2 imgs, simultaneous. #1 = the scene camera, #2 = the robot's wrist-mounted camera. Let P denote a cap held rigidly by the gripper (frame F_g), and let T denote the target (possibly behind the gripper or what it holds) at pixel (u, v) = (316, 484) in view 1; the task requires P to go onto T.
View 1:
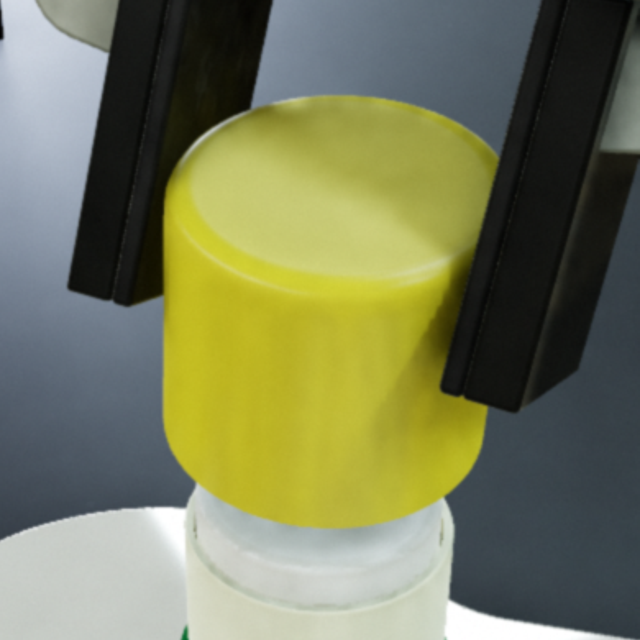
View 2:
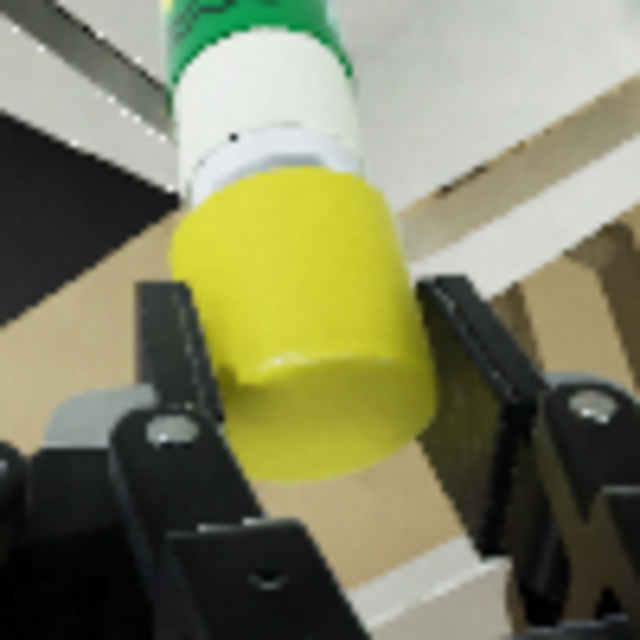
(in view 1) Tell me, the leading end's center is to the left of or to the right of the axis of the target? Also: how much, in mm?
0.2 mm right
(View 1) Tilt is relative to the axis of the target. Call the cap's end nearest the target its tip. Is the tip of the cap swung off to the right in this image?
No.
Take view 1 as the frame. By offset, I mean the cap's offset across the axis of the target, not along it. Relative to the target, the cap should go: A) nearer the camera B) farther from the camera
A
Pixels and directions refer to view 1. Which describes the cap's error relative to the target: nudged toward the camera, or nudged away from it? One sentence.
It's nudged away from the camera.
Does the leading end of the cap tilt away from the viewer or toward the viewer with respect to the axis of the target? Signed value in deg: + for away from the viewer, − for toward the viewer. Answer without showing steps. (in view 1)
4
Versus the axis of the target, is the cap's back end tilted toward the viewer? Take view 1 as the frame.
Yes
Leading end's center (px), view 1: (320, 417)
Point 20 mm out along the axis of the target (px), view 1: (319, 329)
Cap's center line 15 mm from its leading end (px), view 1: (328, 304)
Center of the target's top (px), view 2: (280, 217)
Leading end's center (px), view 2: (282, 243)
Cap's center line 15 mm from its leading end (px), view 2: (301, 333)
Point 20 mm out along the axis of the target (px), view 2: (296, 327)
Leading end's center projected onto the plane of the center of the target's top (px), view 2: (277, 206)
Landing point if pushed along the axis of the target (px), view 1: (319, 470)
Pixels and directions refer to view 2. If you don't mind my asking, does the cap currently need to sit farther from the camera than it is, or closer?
farther
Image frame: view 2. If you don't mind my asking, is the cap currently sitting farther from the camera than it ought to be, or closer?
closer
